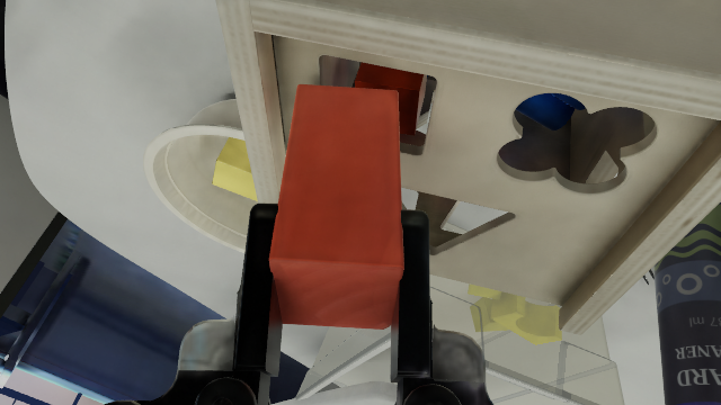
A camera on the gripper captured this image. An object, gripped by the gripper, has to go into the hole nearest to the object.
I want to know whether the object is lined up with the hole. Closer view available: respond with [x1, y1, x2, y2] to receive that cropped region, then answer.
[170, 0, 530, 360]
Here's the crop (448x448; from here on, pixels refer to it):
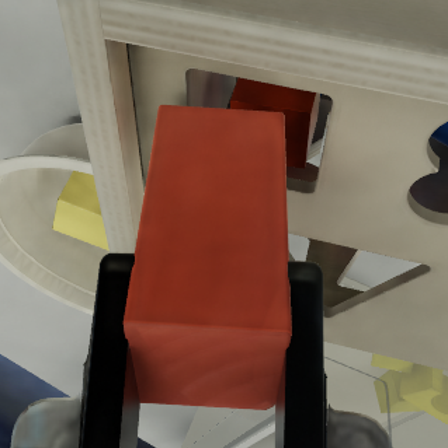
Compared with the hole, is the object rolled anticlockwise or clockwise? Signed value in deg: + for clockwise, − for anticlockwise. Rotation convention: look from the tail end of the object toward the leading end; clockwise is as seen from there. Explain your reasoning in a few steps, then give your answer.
Across its leading end, its midline runs from [160, 150] to [278, 157]
Matched to the hole, that would run from [160, 150] to [278, 157]
So it's rolled about 0°
Final answer: 0
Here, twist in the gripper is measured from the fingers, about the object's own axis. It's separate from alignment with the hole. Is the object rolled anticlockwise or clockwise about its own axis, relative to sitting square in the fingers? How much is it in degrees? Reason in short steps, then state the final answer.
Across its leading end, its midline runs from [160, 150] to [278, 157]
Square in the fingers, that would run from [160, 151] to [279, 157]
So it's rolled about 1° clockwise
Final answer: 1° clockwise
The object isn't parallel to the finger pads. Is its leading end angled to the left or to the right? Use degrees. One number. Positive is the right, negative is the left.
0
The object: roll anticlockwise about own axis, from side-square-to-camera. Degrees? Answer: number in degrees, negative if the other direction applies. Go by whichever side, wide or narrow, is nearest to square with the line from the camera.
1
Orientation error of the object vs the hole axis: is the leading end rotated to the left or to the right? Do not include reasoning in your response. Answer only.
left
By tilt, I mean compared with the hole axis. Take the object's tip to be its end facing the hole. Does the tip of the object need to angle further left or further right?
Further right
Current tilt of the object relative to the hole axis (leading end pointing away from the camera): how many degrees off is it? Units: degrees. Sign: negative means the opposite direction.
8
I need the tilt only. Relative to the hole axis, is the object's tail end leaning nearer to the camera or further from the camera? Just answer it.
nearer
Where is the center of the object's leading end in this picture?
[220, 154]
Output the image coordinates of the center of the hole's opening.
[254, 135]
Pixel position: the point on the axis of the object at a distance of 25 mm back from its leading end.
[214, 230]
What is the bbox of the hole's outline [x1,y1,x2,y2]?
[185, 66, 334, 195]
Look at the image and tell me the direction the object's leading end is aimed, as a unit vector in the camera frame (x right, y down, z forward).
[0.03, -0.76, 0.64]
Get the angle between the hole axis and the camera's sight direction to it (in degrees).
46
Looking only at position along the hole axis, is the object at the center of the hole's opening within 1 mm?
no
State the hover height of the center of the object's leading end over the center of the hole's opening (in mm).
8.4
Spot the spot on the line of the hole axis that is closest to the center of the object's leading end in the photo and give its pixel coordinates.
[246, 160]
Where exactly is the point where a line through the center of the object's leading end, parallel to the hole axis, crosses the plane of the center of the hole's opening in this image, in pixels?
[228, 130]
